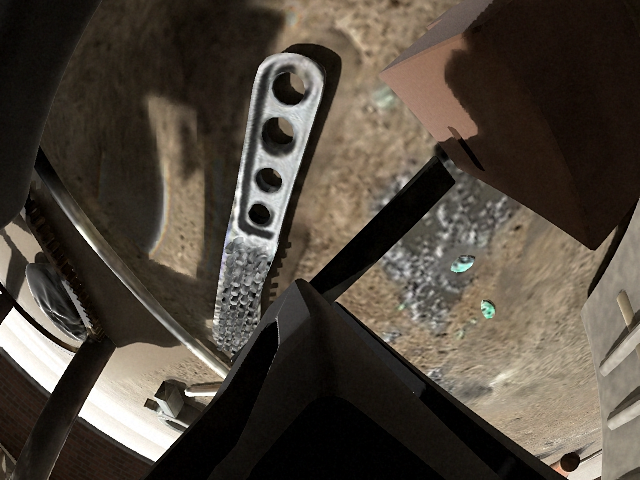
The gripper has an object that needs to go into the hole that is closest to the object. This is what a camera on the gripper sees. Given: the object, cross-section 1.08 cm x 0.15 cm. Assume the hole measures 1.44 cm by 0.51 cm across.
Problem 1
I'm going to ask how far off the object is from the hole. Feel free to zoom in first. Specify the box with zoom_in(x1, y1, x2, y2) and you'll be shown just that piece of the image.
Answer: zoom_in(290, 70, 510, 290)
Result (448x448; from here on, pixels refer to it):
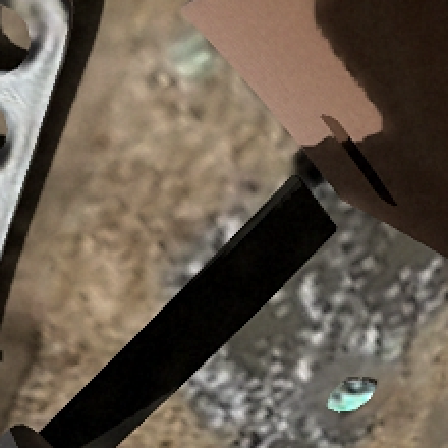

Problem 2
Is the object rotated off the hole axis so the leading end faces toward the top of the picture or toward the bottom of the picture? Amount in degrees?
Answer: Up, 3°

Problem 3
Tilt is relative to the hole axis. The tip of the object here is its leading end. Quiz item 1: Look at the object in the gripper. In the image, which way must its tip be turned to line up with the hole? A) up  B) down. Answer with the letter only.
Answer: B

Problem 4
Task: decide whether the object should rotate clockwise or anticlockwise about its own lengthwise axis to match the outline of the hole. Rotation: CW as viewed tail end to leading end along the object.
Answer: Anticlockwise

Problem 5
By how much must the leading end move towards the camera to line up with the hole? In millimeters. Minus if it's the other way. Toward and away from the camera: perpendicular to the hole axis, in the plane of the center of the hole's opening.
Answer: 0
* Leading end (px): [317, 201]
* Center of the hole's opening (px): [360, 160]
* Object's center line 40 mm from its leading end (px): [93, 425]
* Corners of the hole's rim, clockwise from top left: [317, 113], [335, 117], [399, 208], [380, 199]
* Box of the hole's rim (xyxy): [317, 113, 399, 208]
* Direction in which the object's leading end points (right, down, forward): [0.66, -0.69, -0.29]
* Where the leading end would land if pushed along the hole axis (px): [360, 161]
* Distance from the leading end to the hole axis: 0 mm
